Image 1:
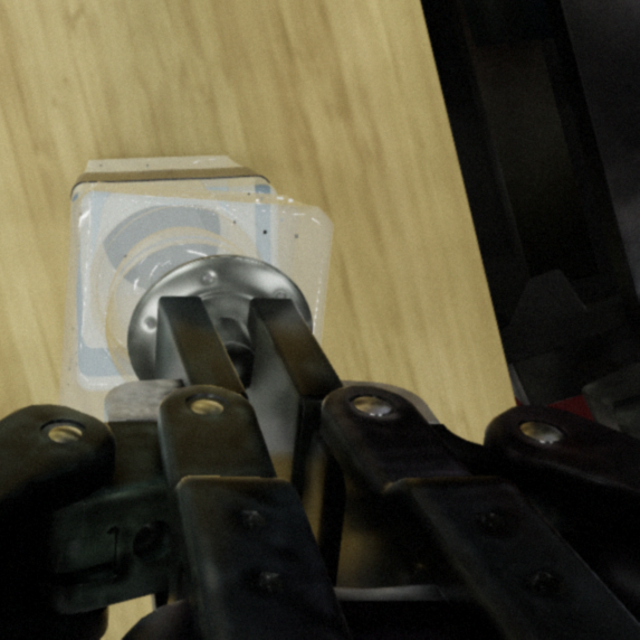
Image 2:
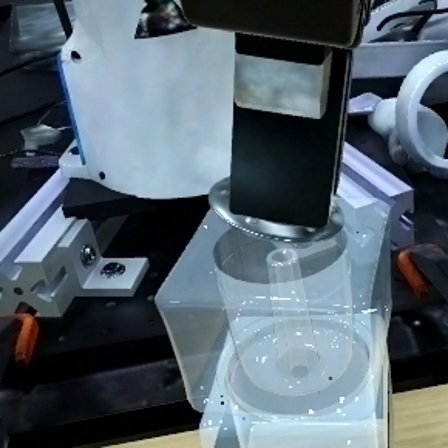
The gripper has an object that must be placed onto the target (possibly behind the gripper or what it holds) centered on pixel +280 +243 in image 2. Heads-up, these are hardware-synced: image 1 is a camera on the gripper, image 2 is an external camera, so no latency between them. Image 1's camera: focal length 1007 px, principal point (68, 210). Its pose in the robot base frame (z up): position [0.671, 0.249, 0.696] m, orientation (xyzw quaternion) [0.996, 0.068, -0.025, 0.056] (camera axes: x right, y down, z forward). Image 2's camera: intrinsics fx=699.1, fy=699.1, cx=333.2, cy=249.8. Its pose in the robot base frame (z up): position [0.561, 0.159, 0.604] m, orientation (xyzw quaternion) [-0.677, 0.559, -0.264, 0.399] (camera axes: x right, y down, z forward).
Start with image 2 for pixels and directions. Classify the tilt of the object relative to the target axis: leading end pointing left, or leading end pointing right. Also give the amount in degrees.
18° left
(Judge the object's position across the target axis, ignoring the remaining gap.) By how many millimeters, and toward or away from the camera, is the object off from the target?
4.1 mm away from the camera.
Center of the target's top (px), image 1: (192, 330)
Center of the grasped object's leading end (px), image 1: (219, 336)
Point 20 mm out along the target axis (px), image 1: (201, 358)
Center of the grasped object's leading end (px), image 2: (277, 208)
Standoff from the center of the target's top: 7.0 mm
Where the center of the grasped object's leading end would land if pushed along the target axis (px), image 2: (281, 234)
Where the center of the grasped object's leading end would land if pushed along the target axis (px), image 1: (215, 327)
